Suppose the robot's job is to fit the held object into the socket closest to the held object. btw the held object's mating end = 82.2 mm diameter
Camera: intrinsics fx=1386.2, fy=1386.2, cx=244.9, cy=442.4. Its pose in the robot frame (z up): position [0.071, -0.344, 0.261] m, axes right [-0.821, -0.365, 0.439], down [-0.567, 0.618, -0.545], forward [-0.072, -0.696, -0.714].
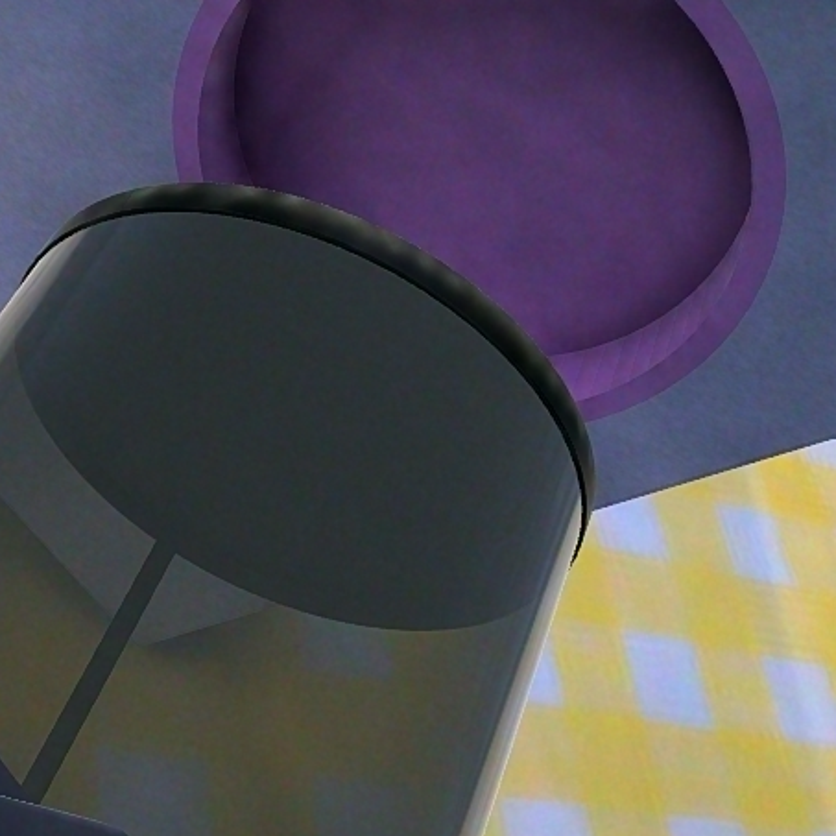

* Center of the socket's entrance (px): [455, 186]
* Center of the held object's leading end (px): [295, 421]
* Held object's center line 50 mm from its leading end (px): [136, 732]
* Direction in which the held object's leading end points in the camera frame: [0.39, -0.73, 0.56]
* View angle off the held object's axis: 54°
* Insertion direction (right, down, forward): [0.37, -0.62, 0.70]
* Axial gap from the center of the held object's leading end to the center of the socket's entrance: 44.6 mm
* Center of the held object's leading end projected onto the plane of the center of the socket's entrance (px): [390, 251]
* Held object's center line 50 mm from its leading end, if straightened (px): [143, 693]

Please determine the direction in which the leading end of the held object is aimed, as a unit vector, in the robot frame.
[0.05, -0.98, 0.17]

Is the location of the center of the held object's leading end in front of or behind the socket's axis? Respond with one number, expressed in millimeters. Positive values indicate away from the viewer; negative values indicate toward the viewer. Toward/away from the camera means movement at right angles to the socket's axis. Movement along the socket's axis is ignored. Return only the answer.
+16.0

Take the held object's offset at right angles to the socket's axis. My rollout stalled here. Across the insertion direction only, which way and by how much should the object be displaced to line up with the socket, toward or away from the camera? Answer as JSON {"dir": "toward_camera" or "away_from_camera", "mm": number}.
{"dir": "toward_camera", "mm": 16.0}

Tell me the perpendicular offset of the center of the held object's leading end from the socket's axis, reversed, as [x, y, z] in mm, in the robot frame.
[-1.6, 0.0, 16.5]

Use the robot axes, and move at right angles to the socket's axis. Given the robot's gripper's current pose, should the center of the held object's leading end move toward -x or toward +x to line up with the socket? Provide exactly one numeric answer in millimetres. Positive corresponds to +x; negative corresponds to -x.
-1.6

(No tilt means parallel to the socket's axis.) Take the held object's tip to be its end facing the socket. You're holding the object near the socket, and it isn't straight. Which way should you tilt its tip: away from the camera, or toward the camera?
away

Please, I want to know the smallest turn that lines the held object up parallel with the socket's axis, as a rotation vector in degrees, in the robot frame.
[10, 0, -3]
